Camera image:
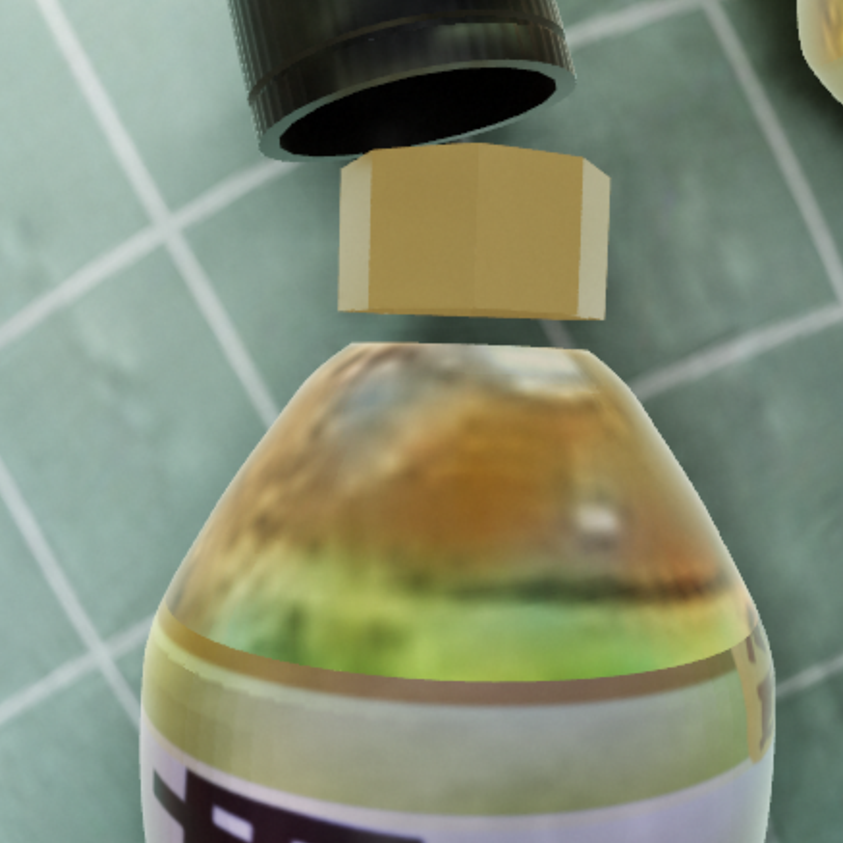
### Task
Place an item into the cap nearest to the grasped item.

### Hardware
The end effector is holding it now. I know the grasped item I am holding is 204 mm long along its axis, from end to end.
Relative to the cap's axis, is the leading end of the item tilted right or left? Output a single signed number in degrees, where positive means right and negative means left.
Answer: 14
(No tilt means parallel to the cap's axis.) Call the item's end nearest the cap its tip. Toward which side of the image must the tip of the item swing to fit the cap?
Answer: Left
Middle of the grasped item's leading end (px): [476, 169]
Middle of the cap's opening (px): [418, 114]
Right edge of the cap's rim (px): [557, 88]
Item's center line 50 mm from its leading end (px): [459, 659]
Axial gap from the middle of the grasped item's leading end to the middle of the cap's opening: 6.9 mm
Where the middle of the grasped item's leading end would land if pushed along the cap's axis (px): [460, 105]
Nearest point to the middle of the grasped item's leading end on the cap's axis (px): [433, 178]
